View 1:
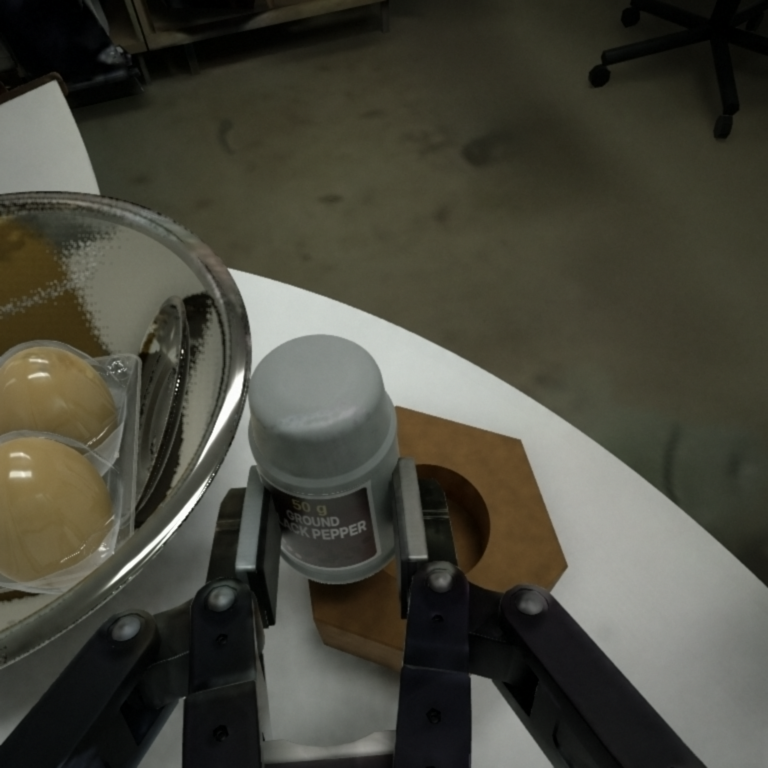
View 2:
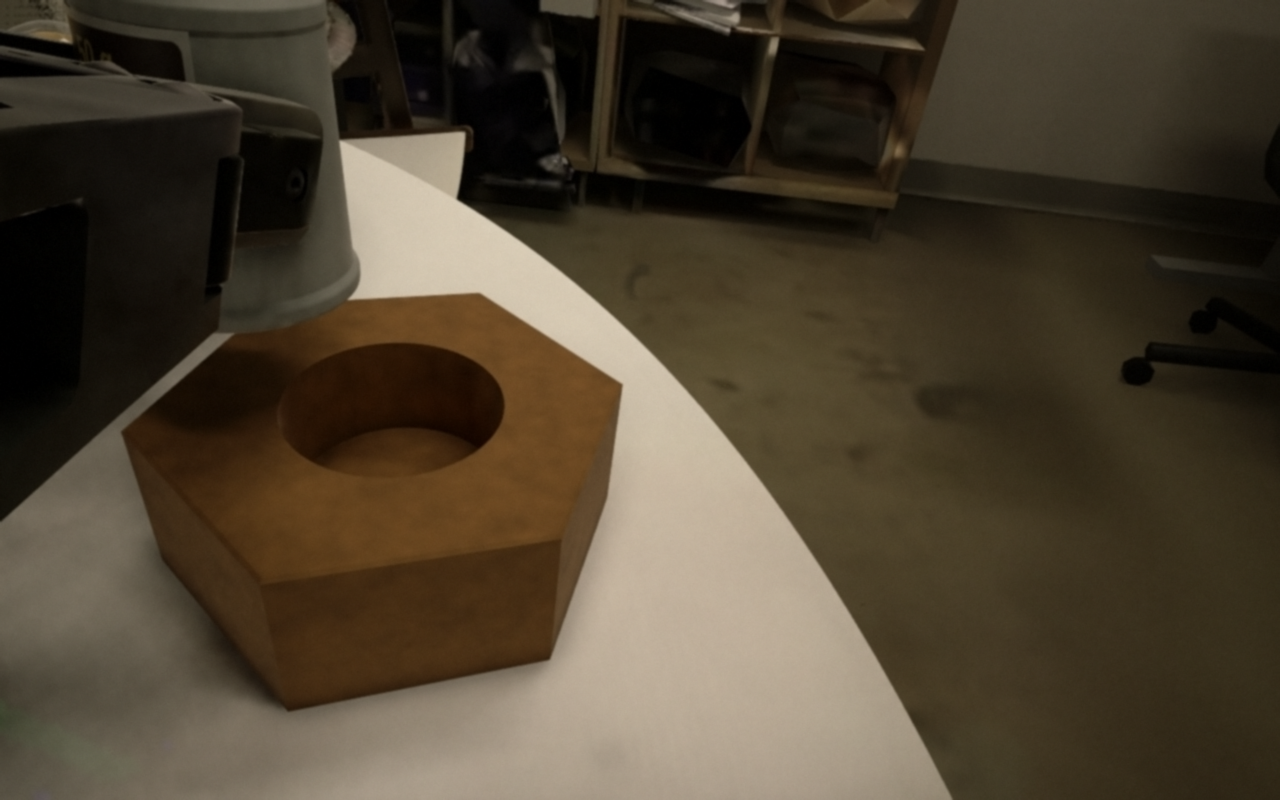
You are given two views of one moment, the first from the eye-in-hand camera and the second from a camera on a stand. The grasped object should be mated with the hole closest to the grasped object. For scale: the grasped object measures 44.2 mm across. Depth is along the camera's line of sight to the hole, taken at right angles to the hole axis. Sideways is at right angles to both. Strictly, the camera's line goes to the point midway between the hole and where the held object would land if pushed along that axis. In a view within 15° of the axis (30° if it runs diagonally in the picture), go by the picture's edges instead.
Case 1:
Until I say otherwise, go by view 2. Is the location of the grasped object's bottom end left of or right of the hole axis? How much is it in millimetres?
26 mm left
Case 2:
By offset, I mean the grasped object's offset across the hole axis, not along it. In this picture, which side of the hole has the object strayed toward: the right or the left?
It has strayed toward the left.
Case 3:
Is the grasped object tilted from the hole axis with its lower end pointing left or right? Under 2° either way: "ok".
Left
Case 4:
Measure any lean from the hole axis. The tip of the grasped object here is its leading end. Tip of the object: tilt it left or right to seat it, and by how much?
Right by 3°
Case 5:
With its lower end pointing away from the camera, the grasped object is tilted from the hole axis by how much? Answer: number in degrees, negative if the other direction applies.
-4
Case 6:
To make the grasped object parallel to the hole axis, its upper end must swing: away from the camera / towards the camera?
Towards
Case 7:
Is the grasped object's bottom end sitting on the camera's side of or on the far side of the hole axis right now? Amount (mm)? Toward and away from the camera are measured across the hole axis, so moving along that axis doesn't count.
14 mm to the far side
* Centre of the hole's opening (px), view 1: (425, 521)
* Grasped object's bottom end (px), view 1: (340, 516)
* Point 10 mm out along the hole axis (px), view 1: (427, 510)
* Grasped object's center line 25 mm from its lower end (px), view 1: (333, 476)
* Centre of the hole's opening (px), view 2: (394, 403)
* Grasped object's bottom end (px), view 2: (240, 280)
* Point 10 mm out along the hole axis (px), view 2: (392, 364)
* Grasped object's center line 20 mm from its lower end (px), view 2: (228, 179)
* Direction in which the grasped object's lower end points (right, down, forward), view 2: [-0.14, 0.83, 0.54]
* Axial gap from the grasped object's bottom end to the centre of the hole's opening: 24 mm
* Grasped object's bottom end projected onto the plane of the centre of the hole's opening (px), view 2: (258, 378)
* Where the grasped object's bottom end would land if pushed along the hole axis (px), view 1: (345, 543)
